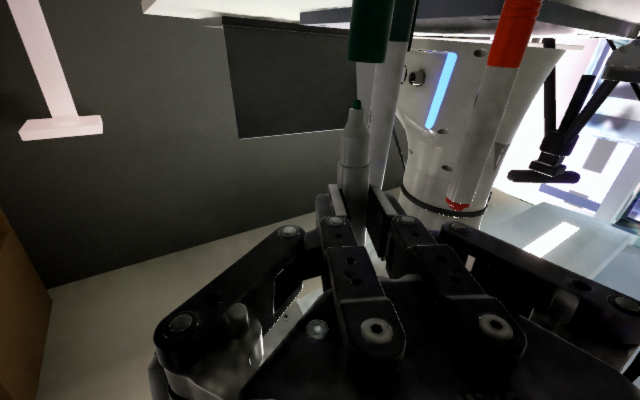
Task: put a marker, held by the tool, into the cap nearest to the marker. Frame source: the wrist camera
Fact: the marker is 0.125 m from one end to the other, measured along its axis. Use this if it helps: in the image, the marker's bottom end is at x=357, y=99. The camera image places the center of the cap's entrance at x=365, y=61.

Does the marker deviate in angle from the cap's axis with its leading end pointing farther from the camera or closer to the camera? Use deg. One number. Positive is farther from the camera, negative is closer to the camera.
1
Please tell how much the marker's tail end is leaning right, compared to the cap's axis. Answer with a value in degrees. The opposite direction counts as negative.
3
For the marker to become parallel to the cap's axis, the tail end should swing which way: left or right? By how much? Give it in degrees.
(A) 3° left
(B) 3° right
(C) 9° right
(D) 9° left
A
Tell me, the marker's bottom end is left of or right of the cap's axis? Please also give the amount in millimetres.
1.6 mm left
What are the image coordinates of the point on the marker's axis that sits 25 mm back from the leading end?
x=354, y=152
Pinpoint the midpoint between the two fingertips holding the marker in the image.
x=350, y=201
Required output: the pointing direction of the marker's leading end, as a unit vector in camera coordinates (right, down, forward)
[-0.01, -0.89, -0.46]
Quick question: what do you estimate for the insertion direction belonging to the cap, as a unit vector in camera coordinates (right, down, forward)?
[0.05, -0.88, -0.48]
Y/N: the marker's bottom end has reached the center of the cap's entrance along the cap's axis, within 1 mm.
No
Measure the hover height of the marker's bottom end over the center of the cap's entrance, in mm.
16.0
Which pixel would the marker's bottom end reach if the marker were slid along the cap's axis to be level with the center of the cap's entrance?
x=361, y=60
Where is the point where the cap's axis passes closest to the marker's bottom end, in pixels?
x=361, y=101
